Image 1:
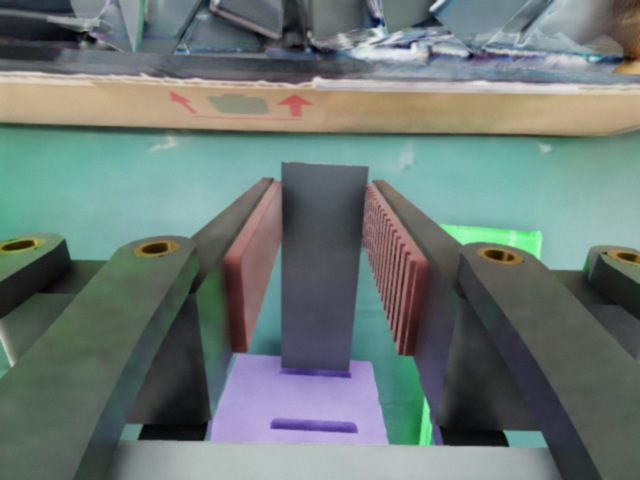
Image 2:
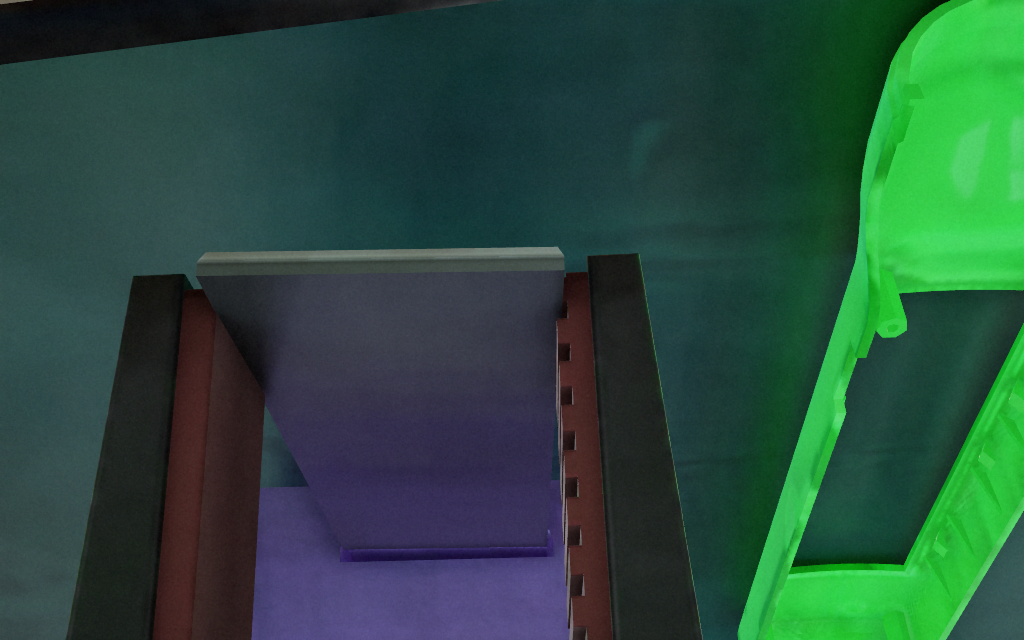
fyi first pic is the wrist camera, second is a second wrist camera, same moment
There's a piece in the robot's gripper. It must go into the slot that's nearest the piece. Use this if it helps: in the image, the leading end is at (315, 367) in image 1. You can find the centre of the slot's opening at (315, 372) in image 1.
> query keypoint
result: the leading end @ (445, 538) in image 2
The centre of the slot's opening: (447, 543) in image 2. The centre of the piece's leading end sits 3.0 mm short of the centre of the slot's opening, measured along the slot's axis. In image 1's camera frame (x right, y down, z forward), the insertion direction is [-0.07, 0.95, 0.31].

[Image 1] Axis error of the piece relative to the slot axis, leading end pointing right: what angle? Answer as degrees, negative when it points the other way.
1.2

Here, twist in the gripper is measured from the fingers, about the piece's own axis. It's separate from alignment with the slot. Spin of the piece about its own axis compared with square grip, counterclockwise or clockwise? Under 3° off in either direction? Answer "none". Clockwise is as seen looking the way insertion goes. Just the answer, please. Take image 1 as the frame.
none

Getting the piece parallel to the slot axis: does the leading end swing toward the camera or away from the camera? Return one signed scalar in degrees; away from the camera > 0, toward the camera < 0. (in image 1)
-4.0

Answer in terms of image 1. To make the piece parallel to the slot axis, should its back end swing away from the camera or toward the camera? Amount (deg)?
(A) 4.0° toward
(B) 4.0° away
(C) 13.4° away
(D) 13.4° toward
B

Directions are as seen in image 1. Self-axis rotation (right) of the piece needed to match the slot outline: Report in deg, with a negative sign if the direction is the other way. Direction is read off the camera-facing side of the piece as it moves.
1.0
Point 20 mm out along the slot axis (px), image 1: (318, 335)
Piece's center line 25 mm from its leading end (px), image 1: (317, 322)
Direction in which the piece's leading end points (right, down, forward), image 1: [-0.04, 0.92, 0.38]
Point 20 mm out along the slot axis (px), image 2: (442, 498)
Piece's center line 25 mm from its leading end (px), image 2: (434, 491)
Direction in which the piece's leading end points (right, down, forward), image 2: [0.01, 0.42, 0.91]
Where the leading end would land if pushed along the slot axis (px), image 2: (445, 545)
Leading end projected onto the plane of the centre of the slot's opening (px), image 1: (314, 372)
